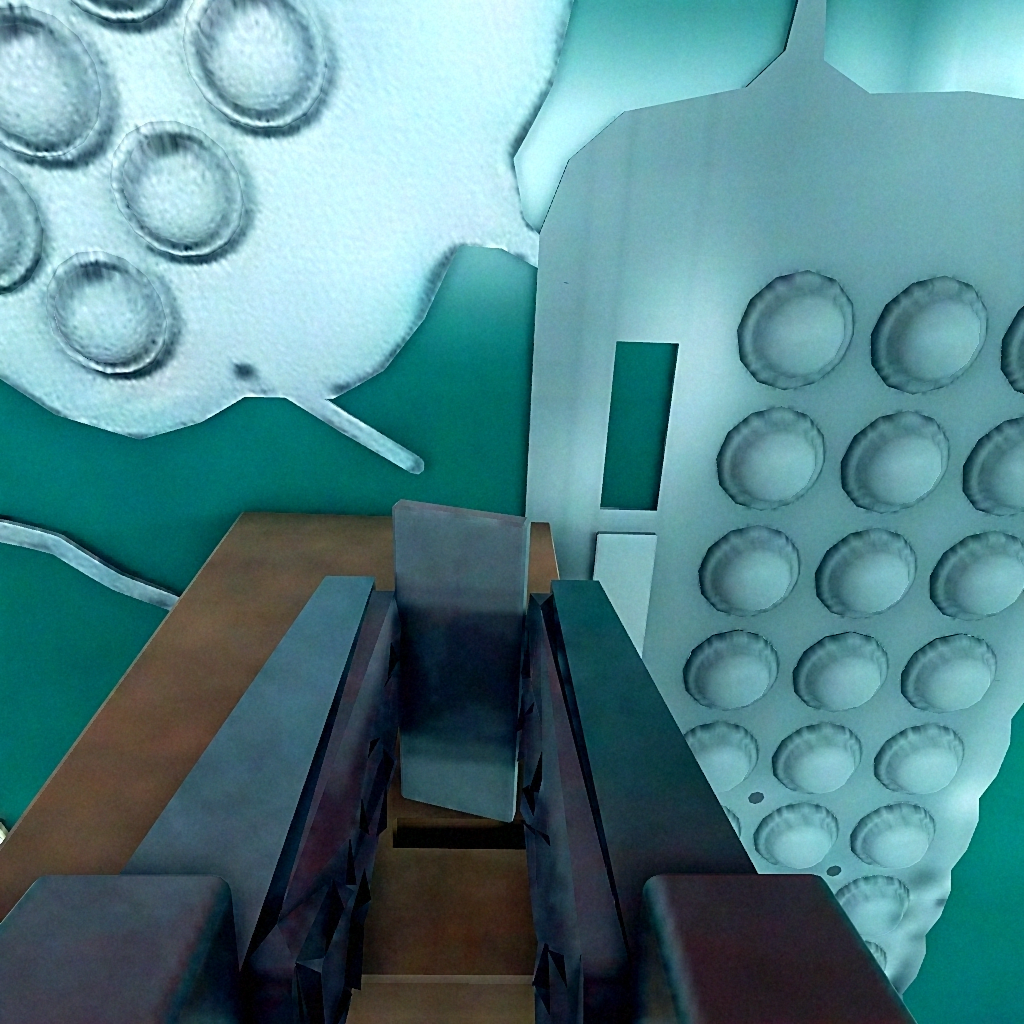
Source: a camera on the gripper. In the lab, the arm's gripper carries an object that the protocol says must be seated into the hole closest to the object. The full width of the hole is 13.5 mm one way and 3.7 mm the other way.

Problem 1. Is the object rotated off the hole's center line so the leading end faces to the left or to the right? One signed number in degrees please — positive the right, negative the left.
1
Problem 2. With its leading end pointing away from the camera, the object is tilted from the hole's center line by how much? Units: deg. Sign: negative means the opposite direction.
1
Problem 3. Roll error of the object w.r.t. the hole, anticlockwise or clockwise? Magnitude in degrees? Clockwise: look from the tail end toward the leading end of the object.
16° clockwise
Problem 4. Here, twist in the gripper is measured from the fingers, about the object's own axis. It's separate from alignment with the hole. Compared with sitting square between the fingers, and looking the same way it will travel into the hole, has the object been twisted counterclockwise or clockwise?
clockwise
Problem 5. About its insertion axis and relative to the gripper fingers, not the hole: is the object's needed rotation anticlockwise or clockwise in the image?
anticlockwise
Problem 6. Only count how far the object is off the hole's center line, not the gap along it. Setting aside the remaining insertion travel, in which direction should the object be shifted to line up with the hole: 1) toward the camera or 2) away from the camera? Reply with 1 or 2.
1
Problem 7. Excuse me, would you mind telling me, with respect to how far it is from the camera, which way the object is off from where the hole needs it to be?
Too far from the camera
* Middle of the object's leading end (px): [457, 805]
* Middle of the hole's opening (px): [459, 833]
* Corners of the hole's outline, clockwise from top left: [393, 817], [527, 819], [529, 849], [388, 847]
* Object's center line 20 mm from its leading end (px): [459, 635]
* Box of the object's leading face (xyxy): [400, 787, 515, 825]
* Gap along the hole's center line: 3 mm
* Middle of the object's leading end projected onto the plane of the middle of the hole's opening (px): [457, 825]
